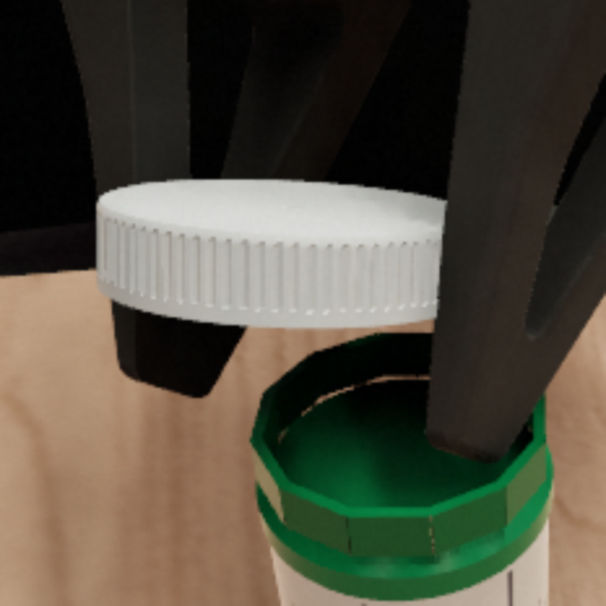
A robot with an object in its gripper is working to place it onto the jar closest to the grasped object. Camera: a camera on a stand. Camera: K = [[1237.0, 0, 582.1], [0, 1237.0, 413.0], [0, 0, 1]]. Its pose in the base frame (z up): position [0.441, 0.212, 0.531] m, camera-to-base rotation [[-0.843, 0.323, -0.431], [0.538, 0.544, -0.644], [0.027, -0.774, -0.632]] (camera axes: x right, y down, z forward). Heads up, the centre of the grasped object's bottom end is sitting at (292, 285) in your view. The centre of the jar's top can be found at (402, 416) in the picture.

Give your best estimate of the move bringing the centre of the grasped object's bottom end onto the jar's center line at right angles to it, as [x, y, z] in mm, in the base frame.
[-8.1, 9.1, 0.0]
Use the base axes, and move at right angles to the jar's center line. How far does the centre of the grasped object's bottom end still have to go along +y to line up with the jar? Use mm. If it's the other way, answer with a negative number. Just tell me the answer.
+9
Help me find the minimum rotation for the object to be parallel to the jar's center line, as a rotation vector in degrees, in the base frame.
[-17, 15, 0]
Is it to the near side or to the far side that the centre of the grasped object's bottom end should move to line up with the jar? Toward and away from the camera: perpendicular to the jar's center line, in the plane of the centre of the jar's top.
near side
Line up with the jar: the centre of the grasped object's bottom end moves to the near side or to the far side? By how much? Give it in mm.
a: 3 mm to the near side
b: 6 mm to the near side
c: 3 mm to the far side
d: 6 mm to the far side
b
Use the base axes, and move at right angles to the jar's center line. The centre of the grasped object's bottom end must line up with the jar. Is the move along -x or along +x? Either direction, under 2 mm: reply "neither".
-x
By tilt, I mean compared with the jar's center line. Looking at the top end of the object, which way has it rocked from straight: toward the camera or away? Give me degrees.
Away from the camera, 21.4°
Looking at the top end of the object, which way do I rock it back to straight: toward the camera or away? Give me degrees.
Toward the camera, 21.4°
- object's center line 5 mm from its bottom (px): (292, 241)
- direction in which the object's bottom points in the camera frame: [-0.08, 0.95, 0.29]
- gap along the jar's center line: 16 mm
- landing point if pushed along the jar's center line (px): (308, 396)
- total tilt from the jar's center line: 22.6°
